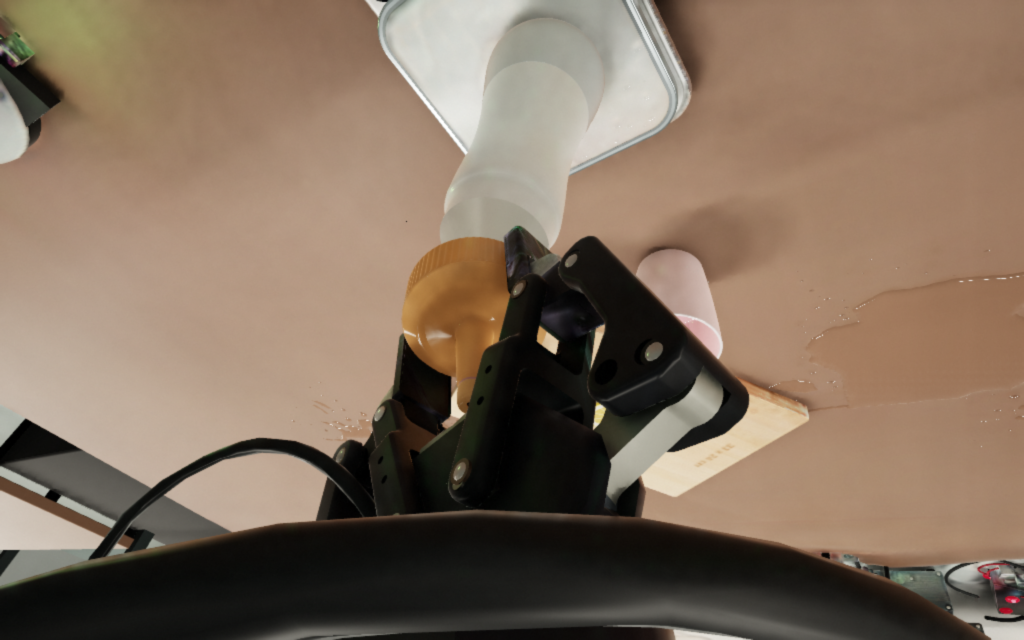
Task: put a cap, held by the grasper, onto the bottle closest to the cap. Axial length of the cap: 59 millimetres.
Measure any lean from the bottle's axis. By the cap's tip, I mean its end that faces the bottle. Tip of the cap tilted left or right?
Left
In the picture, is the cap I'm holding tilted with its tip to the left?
Yes
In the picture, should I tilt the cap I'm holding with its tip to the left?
No
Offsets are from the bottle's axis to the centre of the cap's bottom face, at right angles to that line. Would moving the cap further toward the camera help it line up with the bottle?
Yes
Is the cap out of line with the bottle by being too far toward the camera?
No
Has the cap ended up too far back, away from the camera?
Yes
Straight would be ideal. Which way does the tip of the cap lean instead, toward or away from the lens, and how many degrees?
Away from the lens, 16°
